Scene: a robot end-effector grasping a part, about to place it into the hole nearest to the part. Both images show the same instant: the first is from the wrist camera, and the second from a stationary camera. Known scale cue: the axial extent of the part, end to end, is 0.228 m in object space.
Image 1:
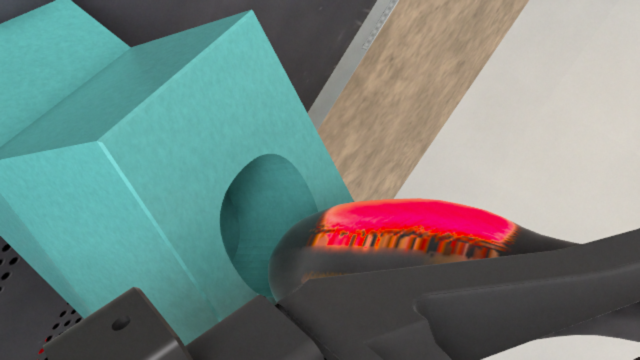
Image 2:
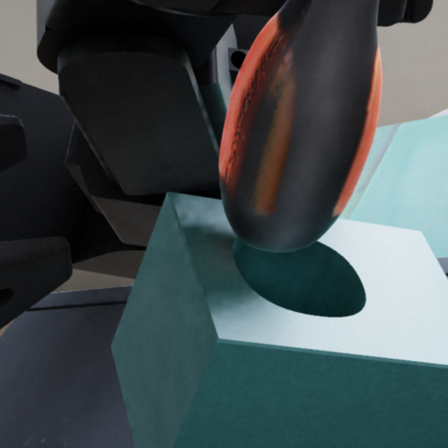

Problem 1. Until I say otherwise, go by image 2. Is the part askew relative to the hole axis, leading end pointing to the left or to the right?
right

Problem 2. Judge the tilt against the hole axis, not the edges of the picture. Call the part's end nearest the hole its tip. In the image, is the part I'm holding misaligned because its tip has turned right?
Yes

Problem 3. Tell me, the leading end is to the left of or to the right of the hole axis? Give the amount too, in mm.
10.3 mm left

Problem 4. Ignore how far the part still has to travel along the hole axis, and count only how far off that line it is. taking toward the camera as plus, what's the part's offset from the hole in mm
-2.9 mm

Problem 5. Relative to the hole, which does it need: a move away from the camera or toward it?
toward

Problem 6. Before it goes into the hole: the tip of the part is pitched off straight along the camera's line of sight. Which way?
Away from the lens
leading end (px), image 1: [286, 270]
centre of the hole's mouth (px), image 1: [273, 224]
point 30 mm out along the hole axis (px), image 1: [375, 218]
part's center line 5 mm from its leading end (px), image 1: [304, 271]
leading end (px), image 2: [267, 233]
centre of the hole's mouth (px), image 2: [299, 272]
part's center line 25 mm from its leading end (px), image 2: [292, 145]
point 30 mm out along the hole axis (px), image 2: [346, 165]
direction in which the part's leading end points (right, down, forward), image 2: [-0.24, 0.78, 0.57]
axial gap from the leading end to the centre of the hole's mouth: 4.6 mm
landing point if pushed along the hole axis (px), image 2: [261, 249]
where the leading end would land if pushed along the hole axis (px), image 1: [272, 270]

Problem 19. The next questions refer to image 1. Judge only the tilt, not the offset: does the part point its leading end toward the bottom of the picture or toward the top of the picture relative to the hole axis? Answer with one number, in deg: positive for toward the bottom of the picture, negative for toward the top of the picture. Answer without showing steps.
-3.9

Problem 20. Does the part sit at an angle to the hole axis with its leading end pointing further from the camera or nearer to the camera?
nearer
